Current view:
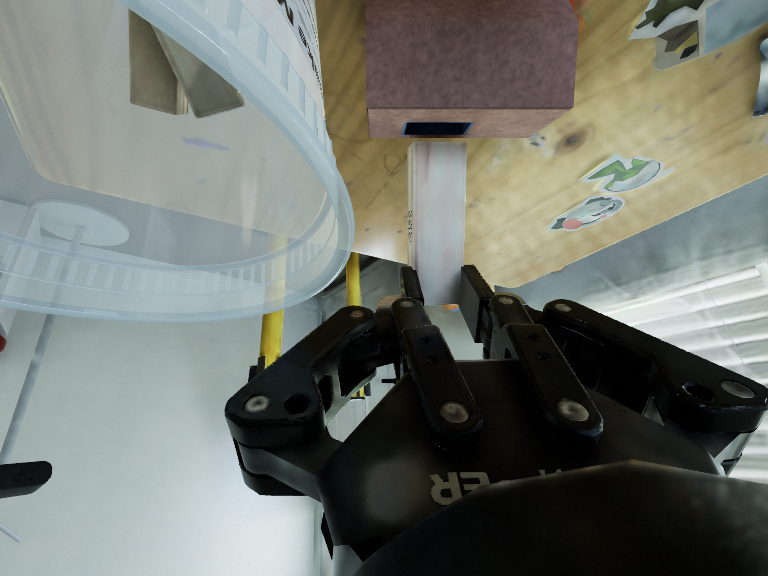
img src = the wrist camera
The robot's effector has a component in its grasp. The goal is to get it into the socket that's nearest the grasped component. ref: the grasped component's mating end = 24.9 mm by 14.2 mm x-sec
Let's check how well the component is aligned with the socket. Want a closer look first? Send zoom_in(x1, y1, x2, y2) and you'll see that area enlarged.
zoom_in(310, 110, 550, 350)
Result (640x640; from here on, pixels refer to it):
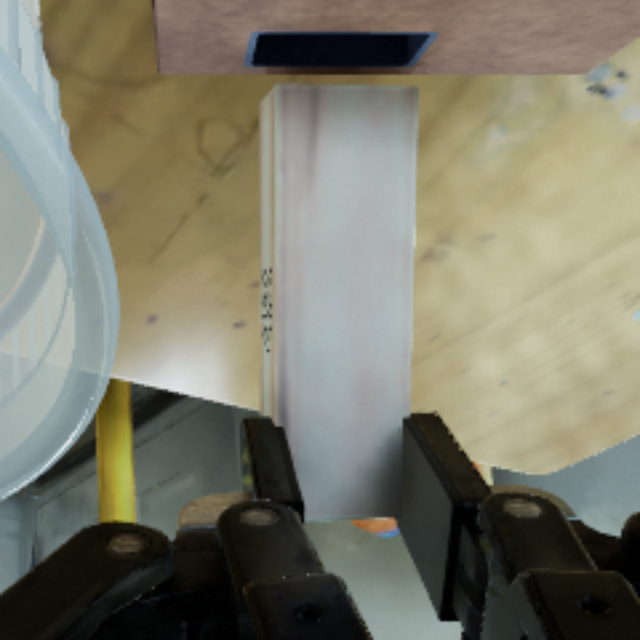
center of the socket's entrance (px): x=336, y=50
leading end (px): x=336, y=93
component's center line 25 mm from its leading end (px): x=335, y=241
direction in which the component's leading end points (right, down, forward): [-0.02, -0.98, -0.17]

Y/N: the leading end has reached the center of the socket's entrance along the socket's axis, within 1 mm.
no
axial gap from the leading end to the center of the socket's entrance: 0.34 cm
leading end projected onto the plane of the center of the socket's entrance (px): x=336, y=72

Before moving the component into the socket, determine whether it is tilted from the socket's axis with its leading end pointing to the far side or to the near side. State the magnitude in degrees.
3 degrees to the near side

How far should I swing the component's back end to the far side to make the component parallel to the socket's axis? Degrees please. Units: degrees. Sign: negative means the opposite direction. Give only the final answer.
-3

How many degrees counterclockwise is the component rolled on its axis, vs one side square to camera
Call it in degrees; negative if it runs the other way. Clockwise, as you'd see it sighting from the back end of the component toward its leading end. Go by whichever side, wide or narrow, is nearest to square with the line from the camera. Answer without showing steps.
-16

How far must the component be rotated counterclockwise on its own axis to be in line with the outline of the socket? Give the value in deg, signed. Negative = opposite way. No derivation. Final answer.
7

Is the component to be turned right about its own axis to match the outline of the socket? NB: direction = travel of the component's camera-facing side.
no

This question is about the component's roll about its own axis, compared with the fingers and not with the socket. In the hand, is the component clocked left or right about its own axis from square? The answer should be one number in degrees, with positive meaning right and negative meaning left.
7

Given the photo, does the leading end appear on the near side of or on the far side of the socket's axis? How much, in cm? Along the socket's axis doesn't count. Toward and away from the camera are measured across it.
1.20 cm to the far side

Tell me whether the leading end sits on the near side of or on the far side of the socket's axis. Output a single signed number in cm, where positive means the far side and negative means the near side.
1.20
